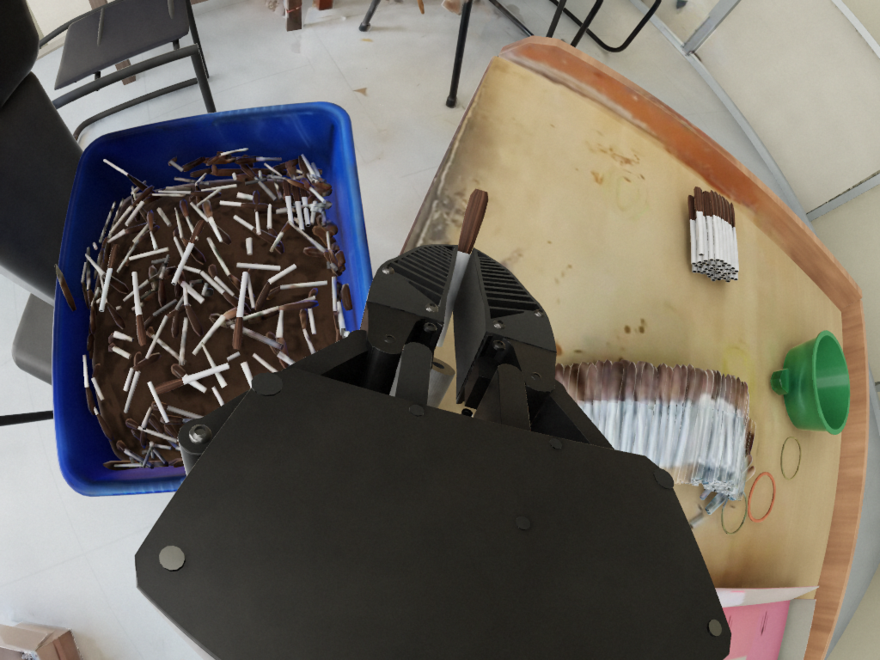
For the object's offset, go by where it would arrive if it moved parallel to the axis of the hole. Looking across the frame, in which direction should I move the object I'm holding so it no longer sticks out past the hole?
To the right.

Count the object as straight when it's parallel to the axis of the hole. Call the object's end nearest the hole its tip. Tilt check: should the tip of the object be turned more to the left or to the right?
left

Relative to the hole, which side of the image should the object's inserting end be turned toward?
Left

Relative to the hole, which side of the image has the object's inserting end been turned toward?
Right

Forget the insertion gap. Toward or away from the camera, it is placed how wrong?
Too much toward the camera
